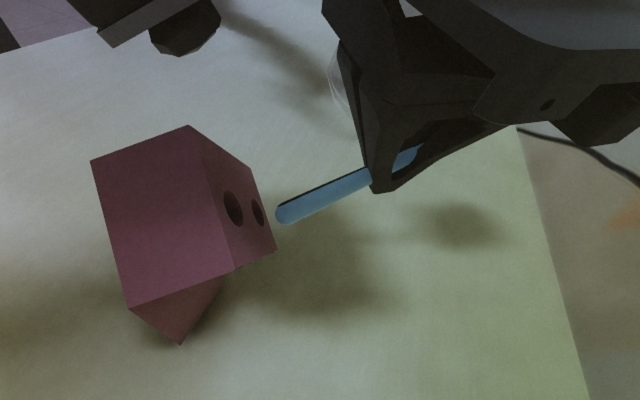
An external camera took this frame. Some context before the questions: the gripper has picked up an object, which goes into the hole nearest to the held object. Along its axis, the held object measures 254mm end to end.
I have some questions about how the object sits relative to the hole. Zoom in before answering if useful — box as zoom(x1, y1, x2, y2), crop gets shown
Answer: zoom(240, 170, 380, 310)
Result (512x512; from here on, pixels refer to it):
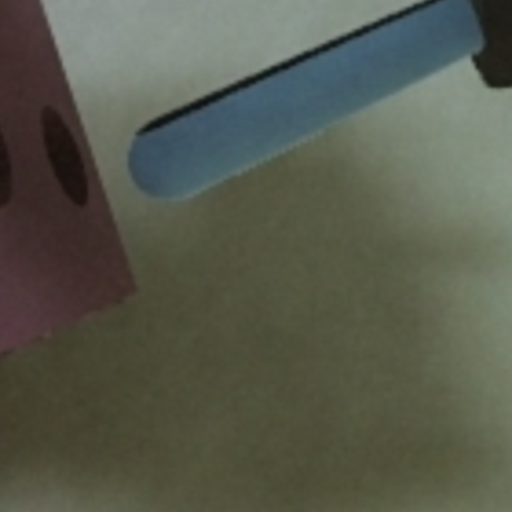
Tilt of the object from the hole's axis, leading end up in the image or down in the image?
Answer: down
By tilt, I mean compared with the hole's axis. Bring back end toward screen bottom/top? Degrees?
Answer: Toward screen bottom, 4°
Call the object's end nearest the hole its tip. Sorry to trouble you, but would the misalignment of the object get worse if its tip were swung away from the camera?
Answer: Yes
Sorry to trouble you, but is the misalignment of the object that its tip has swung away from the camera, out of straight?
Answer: Yes
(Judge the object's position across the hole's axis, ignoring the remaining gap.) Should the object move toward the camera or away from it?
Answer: toward
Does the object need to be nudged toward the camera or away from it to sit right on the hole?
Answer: Toward it
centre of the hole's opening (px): (65, 156)
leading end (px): (133, 176)
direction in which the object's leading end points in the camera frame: [-0.90, 0.41, 0.14]
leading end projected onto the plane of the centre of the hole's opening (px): (87, 193)
